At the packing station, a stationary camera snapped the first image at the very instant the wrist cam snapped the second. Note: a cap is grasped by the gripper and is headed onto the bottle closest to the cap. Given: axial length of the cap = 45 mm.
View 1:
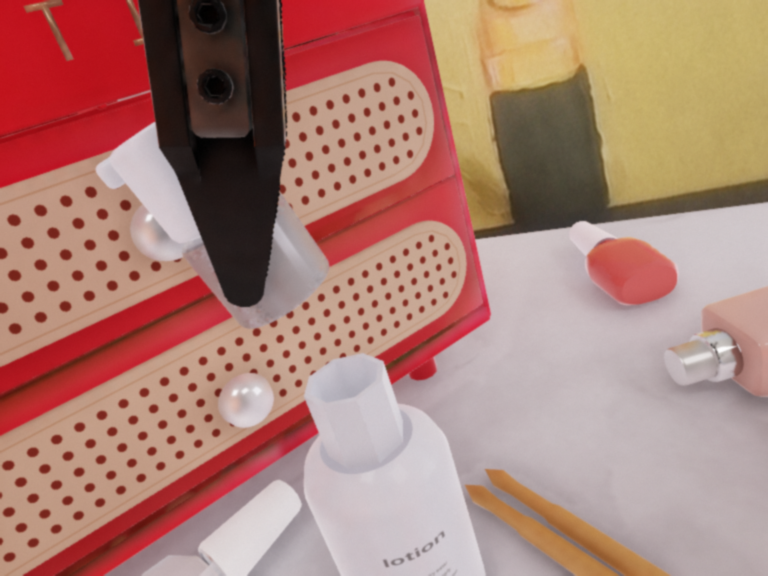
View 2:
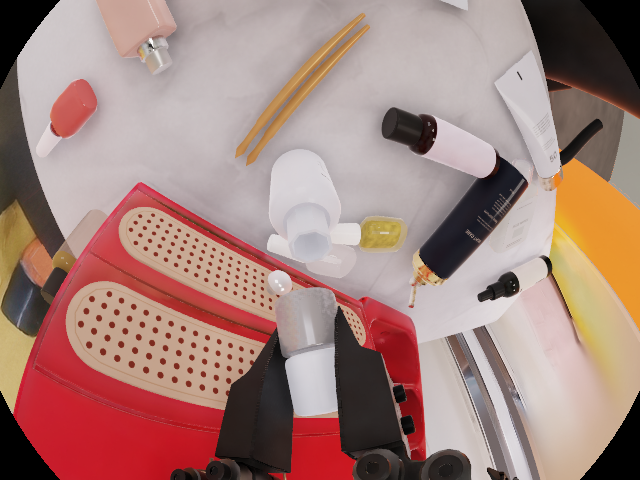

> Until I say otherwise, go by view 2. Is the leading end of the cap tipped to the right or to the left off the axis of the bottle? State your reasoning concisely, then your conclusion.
Leading end at [304, 299]
30 mm back along its center line: [319, 372]
If it were straight, that would be at [313, 368]
The difference has a component of 5.5 px to the right
At about 2.84 px/mm, that's 5.5 / 2.84 = 1.9 mm
Its back end leans asin(1.9 / 30) = 4° that way, so its leading end points to the left
Answer: Left
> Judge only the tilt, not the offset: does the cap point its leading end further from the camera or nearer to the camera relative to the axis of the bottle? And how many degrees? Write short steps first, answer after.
If it were straight, the cap would be seen about 54° from end-on
It's seen about 69° from end-on
Its back end leans 69 - 54 = 15° further from the camera, so its leading end points nearer to the camera
Answer: Nearer, 15°
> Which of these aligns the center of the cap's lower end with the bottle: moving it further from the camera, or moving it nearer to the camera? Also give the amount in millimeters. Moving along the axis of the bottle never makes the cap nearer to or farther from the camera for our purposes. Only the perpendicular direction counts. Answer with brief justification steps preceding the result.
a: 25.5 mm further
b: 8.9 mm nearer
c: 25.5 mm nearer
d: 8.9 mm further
View 2: leading end at [304, 299], bottle at [310, 247]
View 1: leading end at [286, 294], bottle at [344, 378]
Let g be the gap along the axis, d the offset away from view 2's camera, and s the offset to the right in view 2
s ≈ -6.0 mm
In view 2 it looks 20.8 mm out along the axis: 0.67 g + 0.74 d + 0.03 s = 20.8
In view 1 it looks -5.8 mm across the axis (right is positive): -0.92 d - 0.4 s = -5.8
Solving: g = 21.5 mm, d = 8.9 mm
Answer: b
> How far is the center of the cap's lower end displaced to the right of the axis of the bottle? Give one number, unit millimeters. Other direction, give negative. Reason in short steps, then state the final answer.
Leading end at [304, 299], bottle at [310, 247]
Gap along the axis ≈ 21.4 mm
Pushed straight on, it lands at [299, 262]
Its miss has a component of 13.2 px to the left
Scale that way ≈ 2.2 px/mm
Offset = 13.2 / 2.2 = 6.0 mm
Answer: -6.0
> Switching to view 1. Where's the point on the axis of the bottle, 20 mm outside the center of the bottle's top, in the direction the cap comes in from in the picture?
[317, 305]
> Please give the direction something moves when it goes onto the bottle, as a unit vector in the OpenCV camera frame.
[0.27, 0.87, 0.42]
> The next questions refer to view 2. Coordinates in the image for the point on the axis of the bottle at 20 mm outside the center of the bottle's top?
[316, 281]
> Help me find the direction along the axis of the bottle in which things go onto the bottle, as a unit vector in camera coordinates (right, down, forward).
[-0.14, -0.64, 0.76]
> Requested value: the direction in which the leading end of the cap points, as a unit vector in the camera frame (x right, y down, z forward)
[-0.21, -0.80, 0.56]
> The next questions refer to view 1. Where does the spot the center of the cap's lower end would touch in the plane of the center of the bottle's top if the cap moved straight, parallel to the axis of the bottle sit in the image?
[315, 368]
